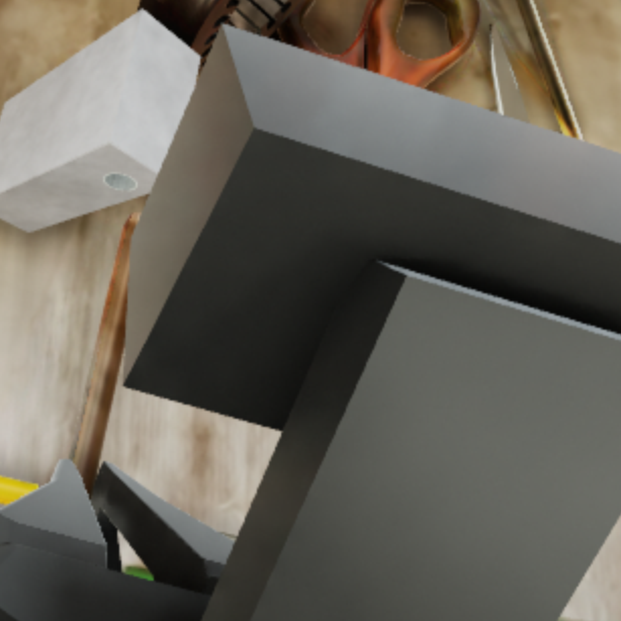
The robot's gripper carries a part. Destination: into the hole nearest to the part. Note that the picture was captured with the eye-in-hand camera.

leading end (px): (138, 217)
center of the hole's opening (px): (120, 182)
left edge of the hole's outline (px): (104, 178)
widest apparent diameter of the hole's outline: 32 px
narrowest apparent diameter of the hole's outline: 15 px
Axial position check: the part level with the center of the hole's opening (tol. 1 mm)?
no
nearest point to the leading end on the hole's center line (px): (112, 214)
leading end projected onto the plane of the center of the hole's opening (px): (146, 184)
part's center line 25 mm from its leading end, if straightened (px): (123, 289)
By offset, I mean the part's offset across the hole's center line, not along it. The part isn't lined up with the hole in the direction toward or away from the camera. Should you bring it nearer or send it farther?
Farther
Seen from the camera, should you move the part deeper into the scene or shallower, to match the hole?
Deeper
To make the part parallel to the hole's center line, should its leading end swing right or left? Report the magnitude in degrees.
0°
